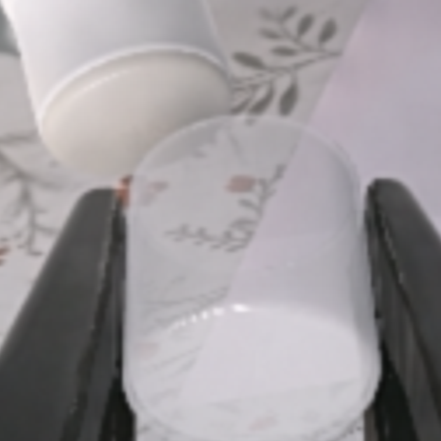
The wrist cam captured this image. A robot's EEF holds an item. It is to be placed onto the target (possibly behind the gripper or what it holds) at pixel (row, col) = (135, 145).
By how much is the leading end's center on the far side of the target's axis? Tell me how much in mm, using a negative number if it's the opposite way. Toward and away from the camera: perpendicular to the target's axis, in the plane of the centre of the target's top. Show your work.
Leading end at [244, 197], target at [145, 135]
Gap along the axis ≈ 11.1 mm
Pushed straight on, it lands at [218, 118]
Its miss has a component of 5.2 px to the far side
Scale that way ≈ 4.59 px/mm
Offset = 5.2 / 4.59 = 1.1 mm
Answer: 1.1

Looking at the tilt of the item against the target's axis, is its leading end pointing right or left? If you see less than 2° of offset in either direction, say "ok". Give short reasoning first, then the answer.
Leading end at [244, 197]
20 mm back along its center line: [250, 343]
If it were straight, that would be at [298, 359]
The difference has a component of 41.2 px left
At about 9.84 px/mm, that's 41.2 / 9.84 = 4.2 mm
Its tail end leans asin(4.2 / 20) = 12° that way, so its leading end points right
Answer: right

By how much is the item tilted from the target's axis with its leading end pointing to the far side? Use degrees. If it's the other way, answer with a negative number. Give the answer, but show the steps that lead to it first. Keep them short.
If it were straight, the item would be seen about 62° from end-on
It's seen about 47° from end-on
Its tail end leans 62 - 47 = 15° to the near side, so its leading end points to the far side
Answer: 15

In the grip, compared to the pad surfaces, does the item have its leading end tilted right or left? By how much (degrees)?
0°

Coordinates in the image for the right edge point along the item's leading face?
[359, 180]

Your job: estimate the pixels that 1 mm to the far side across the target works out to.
4.6

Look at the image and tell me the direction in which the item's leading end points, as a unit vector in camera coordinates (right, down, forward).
[-0.04, -0.65, 0.76]

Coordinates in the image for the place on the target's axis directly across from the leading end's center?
[168, 216]

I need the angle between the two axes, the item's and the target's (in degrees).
20°
